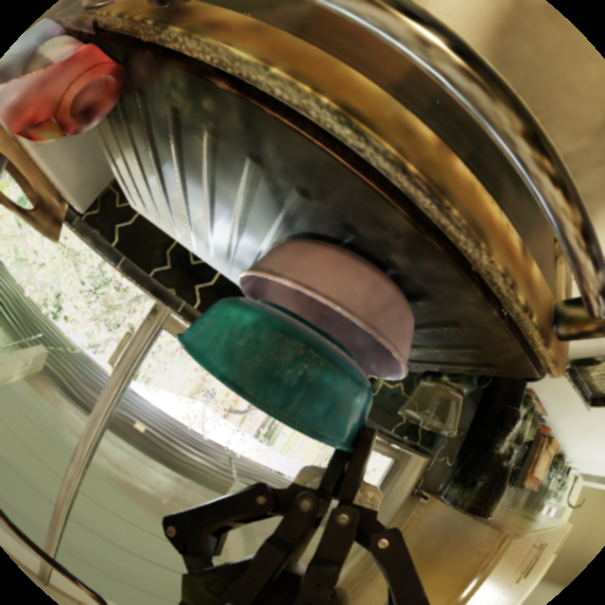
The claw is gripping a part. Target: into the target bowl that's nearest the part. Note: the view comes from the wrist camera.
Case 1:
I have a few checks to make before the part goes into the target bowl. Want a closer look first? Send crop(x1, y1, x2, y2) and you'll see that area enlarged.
crop(160, 160, 450, 450)
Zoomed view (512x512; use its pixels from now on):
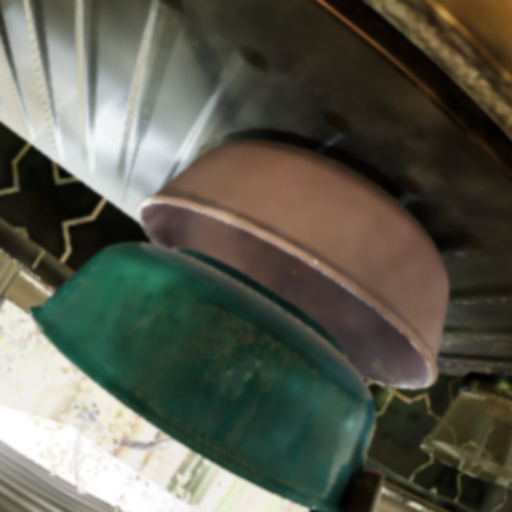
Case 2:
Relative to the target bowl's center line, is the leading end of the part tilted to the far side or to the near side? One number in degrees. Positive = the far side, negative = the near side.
-1
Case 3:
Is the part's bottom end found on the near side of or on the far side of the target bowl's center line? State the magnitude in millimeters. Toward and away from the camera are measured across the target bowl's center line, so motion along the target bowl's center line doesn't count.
Unclear from this view: probably between 14.0 mm to the near side and 3.0 mm to the near side. I'd look again from closer, or from another side.
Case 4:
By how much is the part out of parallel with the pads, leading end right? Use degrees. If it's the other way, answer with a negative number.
+14
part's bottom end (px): (257, 307)
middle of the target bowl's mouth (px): (277, 305)
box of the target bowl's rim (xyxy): [140, 203, 428, 384]
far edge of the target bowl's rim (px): (262, 327)
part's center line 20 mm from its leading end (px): (224, 359)
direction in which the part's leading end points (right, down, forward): [0.53, -0.81, 0.27]
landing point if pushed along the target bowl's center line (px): (265, 292)
